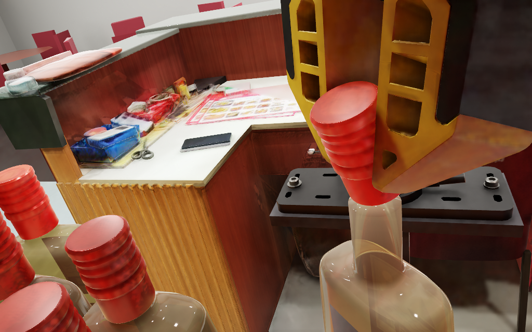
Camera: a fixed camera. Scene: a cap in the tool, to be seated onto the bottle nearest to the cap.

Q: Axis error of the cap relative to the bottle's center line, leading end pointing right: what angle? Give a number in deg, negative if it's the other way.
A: +14

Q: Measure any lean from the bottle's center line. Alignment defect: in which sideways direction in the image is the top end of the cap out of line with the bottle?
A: Left

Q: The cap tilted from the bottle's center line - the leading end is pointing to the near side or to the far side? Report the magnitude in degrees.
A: Far side, 12°

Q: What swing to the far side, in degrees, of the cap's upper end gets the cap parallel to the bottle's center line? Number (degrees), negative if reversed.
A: +12

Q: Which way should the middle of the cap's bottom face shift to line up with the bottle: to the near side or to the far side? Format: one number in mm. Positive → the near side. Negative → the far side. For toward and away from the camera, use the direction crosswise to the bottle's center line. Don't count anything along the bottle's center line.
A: +1.3

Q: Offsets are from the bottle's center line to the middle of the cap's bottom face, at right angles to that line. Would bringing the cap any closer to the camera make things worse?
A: No

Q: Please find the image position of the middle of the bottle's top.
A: [374, 201]

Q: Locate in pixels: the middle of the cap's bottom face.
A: [377, 184]

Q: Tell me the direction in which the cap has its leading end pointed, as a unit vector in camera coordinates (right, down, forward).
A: [0.44, 0.71, 0.55]

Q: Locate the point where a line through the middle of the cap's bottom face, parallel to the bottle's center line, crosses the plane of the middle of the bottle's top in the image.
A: [378, 199]
